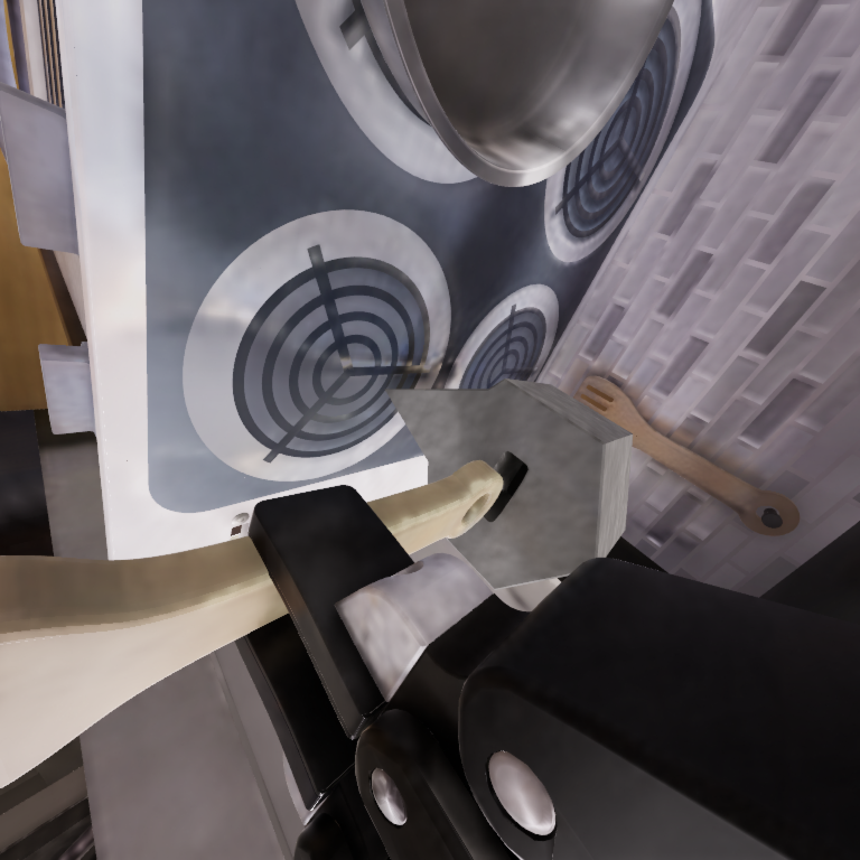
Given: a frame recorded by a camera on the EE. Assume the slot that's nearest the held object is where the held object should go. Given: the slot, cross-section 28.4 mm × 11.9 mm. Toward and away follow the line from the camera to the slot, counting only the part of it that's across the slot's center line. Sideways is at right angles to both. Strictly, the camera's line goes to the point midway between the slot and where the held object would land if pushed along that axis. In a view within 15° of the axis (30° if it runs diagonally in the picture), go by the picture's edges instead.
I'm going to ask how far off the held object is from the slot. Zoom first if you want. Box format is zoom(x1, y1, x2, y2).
zoom(370, 400, 570, 600)
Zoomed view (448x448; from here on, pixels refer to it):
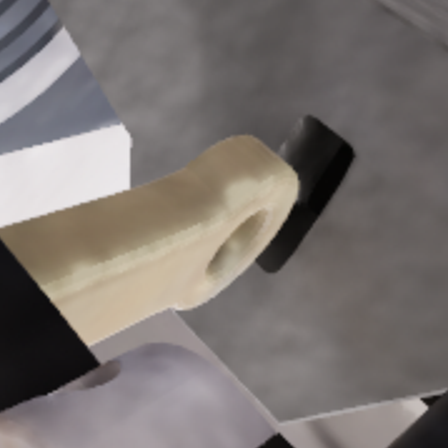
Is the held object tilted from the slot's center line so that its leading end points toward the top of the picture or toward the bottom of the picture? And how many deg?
Down, 1 deg
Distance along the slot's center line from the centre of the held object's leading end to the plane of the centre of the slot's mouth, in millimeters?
5.3 mm
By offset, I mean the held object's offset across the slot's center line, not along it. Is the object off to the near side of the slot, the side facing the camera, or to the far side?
far
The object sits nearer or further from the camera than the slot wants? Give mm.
Further, 2.3 mm.
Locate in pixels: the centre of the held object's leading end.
x=262, y=204
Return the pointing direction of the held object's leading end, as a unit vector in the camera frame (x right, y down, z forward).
[0.65, -0.05, 0.76]
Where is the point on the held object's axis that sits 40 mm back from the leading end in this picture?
x=98, y=262
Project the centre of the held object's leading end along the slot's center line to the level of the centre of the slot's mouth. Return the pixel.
x=278, y=198
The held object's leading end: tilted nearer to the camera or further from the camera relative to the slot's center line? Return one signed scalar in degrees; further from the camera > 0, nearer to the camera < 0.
-1
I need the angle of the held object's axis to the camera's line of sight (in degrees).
33 deg
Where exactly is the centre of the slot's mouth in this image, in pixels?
x=289, y=196
